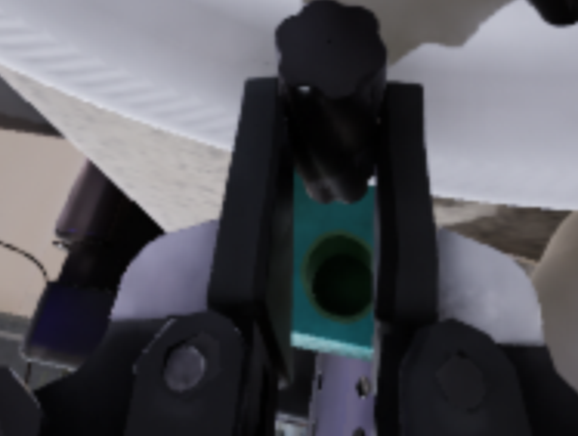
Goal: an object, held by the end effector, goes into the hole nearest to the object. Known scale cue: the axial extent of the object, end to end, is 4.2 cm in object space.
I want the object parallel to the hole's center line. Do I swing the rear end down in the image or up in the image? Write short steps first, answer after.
Leading end at [335, 165]
30 mm back along its center line: [327, 85]
If it were straight, that would be at [325, 90]
The difference has a component of 5.0 px up in the image
At about 6.01 px/mm, that's 5.0 / 6.01 = 0.8 mm
Its rear end leans asin(0.8 / 30) = 2° that way, so its leading end points down in the image
=> down

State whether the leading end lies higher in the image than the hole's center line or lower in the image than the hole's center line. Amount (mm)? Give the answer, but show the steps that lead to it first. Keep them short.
Leading end at [335, 165], hole at [342, 274]
Gap along the axis ≈ 42.6 mm
Pushed straight in, it lands at [344, 230]
Its miss has a component of 44.1 px up in the image
Scale that way ≈ 4.57 px/mm
Offset = 44.1 / 4.57 = 9.6 mm
=> 9.6 mm higher

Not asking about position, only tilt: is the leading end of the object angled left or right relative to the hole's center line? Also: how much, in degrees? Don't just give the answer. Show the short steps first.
Leading end at [335, 165]
30 mm back along its center line: [327, 85]
If it were straight, that would be at [325, 90]
The difference has a component of 2.0 px right
At about 6.6 px/mm, that's 2.0 / 6.6 = 0.3 mm
Its rear end leans asin(0.3 / 30) = 1° that way, so its leading end points left
=> 1° left

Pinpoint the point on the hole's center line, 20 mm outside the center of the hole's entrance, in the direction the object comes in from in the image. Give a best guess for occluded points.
[338, 252]

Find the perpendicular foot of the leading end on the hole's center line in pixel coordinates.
[331, 219]

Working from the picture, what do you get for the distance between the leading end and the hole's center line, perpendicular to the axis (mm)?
9.7
